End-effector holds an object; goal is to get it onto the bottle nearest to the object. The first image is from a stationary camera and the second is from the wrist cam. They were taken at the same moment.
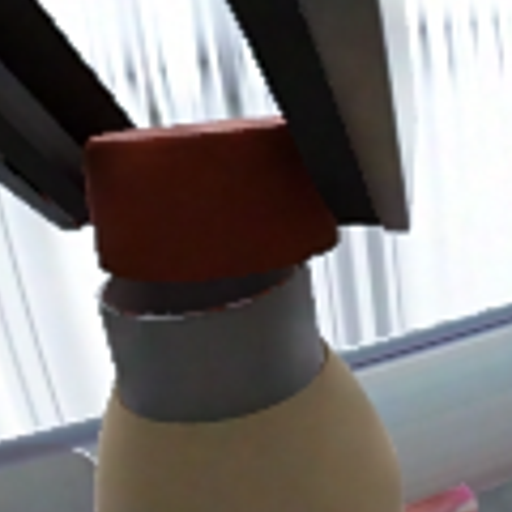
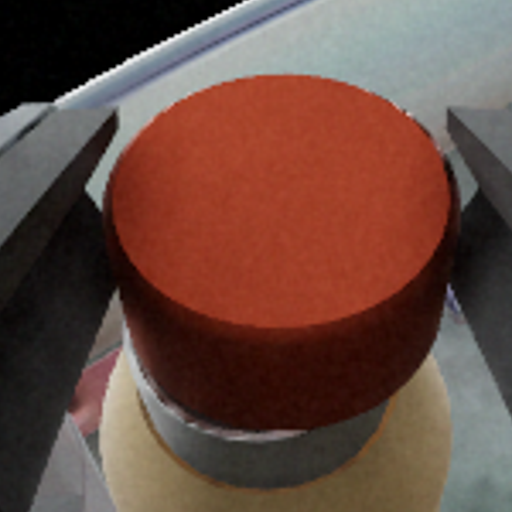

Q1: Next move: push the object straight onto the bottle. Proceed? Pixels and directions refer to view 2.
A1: Not yet. Swing the object's top 7.9° to the near side, pivoting on its lower end. Move the object 3.2 mm left and 1.5 mm to the near side. Then guide it straight on.

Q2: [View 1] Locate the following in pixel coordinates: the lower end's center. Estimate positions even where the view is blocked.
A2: (218, 248)

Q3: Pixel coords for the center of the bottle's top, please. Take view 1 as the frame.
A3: (200, 272)

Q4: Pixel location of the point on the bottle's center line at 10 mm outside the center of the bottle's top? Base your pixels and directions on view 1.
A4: (189, 214)

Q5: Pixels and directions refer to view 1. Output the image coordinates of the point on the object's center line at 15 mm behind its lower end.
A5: (208, 156)

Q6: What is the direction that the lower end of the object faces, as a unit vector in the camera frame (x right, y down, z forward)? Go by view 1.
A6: [0.07, 0.97, 0.24]

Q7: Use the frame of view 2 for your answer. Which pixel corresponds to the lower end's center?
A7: (283, 290)

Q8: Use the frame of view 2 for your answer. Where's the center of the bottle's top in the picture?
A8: (260, 315)

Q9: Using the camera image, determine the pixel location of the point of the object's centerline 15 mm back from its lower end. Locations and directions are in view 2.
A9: (281, 216)

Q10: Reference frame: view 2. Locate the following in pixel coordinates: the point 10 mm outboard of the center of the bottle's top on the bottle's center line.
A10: (256, 279)

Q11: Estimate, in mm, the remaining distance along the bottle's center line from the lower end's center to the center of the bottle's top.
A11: 3.4 mm

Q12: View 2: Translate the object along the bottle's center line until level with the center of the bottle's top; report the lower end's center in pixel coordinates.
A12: (284, 302)

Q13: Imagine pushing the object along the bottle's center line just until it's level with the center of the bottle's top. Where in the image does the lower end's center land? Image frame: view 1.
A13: (221, 267)
